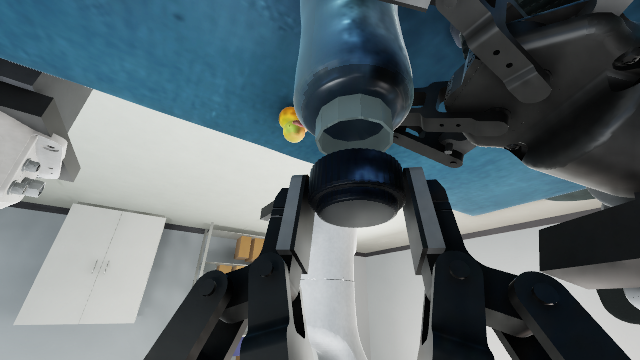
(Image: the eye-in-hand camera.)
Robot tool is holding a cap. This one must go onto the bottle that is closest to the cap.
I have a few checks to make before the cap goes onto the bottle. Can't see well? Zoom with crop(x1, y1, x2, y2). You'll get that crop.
crop(250, 80, 410, 240)
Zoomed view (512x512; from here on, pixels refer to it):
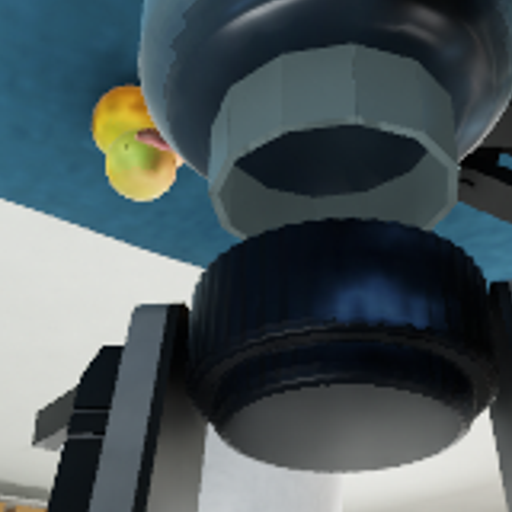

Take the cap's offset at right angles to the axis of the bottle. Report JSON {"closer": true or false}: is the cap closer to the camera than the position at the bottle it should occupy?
{"closer": false}

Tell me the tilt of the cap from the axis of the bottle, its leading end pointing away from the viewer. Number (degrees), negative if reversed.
+4

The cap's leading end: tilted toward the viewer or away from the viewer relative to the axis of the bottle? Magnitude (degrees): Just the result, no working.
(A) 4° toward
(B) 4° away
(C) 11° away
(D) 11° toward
B
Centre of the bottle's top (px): (331, 200)
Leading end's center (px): (335, 303)
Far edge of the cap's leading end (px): (338, 368)
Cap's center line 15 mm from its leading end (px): (338, 398)
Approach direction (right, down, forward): [0.03, -0.90, 0.44]
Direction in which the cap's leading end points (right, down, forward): [0.04, -0.87, 0.50]
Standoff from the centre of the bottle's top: 13.4 mm
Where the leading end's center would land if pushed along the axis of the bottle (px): (332, 224)
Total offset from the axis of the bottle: 6.4 mm
